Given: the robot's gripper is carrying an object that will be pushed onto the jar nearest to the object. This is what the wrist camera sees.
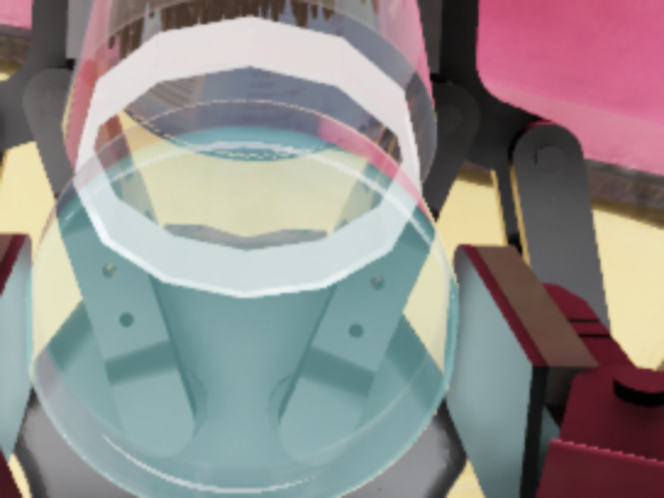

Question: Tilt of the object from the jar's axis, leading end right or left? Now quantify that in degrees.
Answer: 2° left

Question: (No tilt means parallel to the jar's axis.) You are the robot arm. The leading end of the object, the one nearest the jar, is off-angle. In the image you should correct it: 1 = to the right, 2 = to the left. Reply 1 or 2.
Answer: 1

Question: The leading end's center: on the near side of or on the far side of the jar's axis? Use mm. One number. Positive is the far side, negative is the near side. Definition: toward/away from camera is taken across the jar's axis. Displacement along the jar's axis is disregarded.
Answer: 4.2

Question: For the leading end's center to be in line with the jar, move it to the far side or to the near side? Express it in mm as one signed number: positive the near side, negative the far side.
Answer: 4.2

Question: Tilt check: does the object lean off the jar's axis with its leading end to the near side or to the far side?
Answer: Far side

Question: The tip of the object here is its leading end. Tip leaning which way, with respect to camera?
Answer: Away from the camera.
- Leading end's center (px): (239, 292)
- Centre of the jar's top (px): (246, 190)
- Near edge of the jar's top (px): (252, 59)
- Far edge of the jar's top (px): (241, 298)
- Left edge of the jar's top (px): (74, 182)
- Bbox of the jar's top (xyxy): [75, 60, 418, 297]
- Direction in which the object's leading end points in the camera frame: [-0.01, -0.32, 0.95]
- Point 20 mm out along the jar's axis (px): (241, 304)
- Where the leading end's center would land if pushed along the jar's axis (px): (243, 210)
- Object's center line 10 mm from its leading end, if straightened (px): (236, 355)
